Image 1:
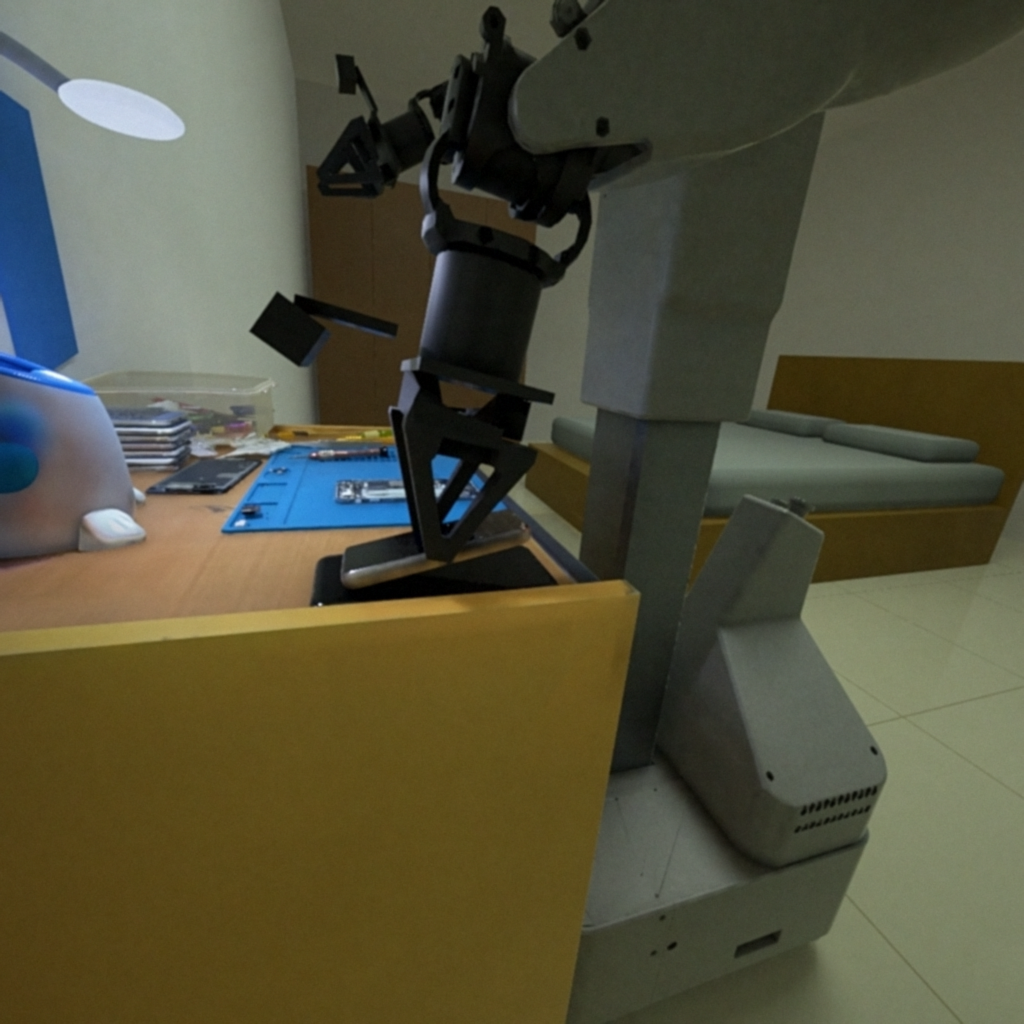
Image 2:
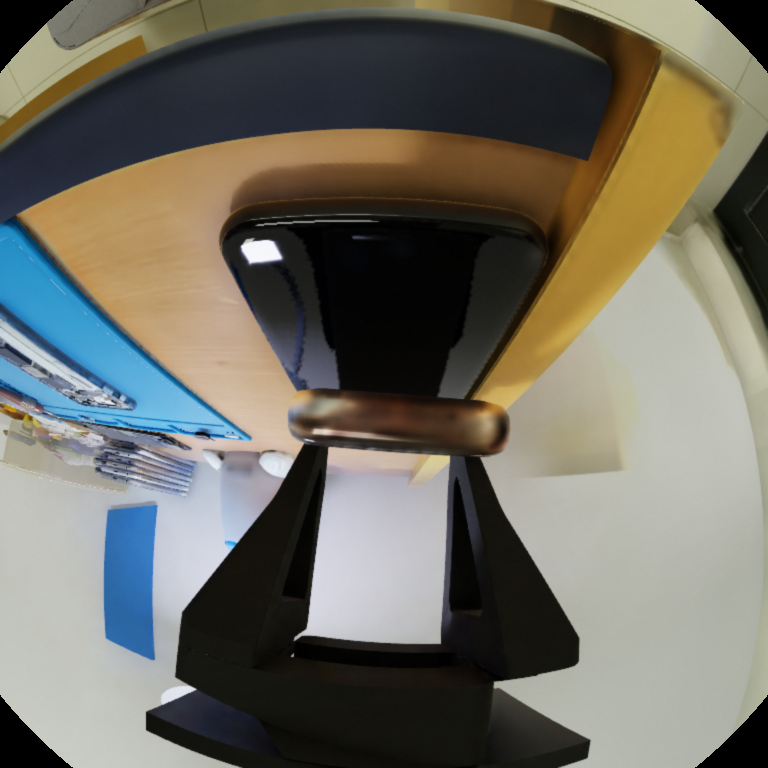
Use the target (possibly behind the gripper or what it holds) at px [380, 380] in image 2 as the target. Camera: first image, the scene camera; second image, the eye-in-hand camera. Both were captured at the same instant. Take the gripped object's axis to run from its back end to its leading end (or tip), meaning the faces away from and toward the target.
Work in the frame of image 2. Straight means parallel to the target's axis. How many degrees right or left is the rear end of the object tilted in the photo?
3° left.
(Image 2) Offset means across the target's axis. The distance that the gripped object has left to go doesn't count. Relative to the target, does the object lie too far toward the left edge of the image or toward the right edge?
It lies too far toward the right edge.
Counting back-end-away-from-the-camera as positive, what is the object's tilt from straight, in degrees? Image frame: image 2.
13 degrees
